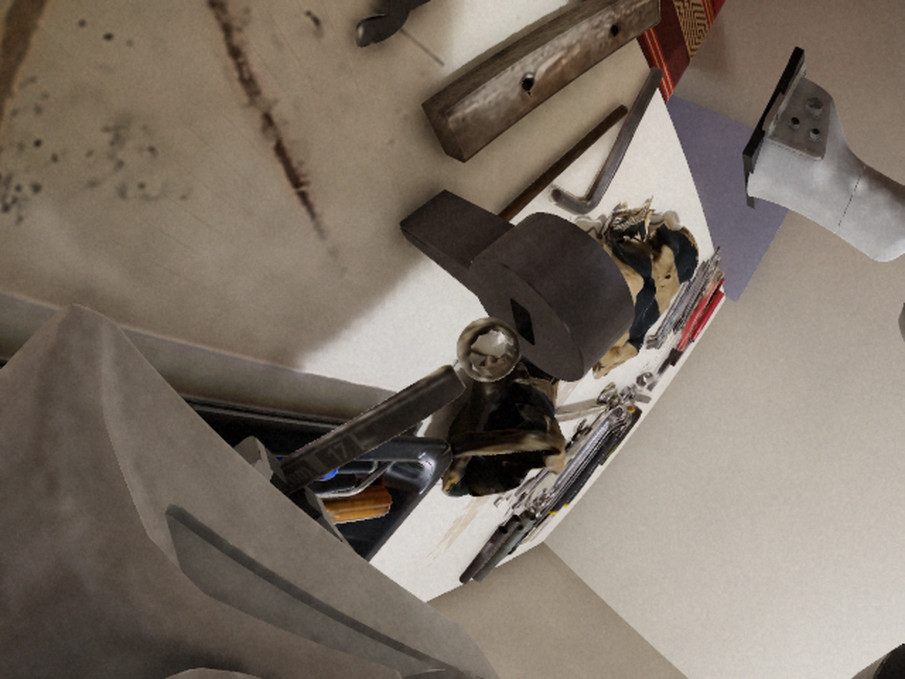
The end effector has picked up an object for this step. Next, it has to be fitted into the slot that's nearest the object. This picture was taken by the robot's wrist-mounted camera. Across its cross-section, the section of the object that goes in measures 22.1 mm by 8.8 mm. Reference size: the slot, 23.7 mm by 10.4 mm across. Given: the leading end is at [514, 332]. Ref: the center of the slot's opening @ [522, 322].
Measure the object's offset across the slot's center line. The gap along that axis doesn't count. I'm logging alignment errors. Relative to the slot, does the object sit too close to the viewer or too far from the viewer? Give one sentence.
It sits too close to the viewer.
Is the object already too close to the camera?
Yes
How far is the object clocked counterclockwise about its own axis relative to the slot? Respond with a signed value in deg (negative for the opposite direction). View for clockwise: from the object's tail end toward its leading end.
30
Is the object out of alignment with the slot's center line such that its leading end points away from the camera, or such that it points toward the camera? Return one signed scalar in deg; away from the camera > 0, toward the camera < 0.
-8
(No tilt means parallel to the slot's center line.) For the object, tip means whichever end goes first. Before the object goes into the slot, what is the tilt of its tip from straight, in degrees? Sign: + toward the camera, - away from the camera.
+8°
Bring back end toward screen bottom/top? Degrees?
Toward screen bottom, 10°
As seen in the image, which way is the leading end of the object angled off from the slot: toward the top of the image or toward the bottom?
bottom
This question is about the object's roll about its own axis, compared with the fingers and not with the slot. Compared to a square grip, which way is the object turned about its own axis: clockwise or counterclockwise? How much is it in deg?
counterclockwise, 10 deg
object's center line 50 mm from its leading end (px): [392, 407]
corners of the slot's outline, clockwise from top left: [508, 296], [529, 311], [535, 347], [517, 332]
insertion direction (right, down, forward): [0.74, -0.64, 0.20]
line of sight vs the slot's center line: 71 deg
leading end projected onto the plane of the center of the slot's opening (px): [528, 320]
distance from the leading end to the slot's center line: 5.6 mm
